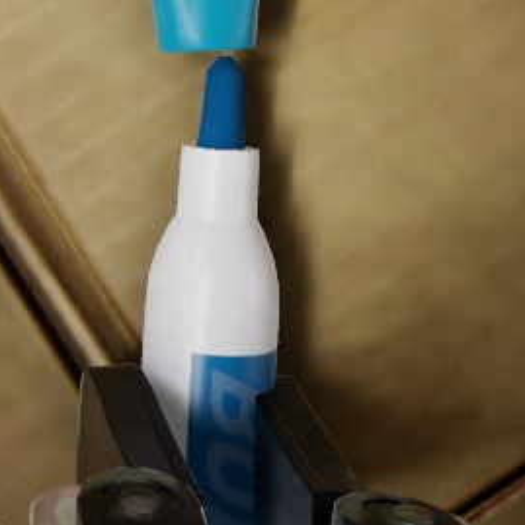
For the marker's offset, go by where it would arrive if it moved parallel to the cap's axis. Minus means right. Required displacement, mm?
2 mm

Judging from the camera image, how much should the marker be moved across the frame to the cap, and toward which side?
2 mm toward the left

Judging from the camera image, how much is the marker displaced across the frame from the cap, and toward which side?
2 mm toward the right

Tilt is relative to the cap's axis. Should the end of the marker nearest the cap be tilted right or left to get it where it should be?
left
